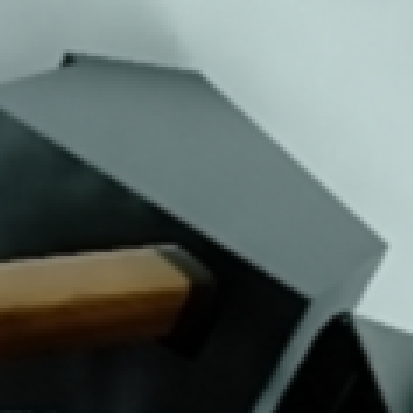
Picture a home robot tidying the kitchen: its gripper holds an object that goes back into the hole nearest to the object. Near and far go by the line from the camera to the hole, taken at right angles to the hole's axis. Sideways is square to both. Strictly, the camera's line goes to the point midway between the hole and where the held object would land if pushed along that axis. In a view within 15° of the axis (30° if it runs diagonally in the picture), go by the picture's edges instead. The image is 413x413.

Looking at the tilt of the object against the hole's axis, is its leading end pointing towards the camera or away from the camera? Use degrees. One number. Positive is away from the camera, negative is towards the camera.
-8
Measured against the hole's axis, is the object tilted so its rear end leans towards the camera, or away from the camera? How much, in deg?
Away, 8 degrees
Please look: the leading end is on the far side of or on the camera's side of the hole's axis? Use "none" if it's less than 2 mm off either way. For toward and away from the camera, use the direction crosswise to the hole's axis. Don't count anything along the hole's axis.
Camera's side
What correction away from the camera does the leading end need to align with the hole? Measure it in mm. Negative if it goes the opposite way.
3
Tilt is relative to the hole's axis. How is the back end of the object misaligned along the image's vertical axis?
Tilted up
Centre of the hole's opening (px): [178, 315]
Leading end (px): [187, 287]
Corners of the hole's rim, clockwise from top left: [162, 264], [225, 304], [194, 365], [133, 325]
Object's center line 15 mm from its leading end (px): [93, 300]
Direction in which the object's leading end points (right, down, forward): [0.74, -0.05, 0.67]
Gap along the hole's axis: 1 mm
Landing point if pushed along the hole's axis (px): [193, 284]
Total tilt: 16 degrees
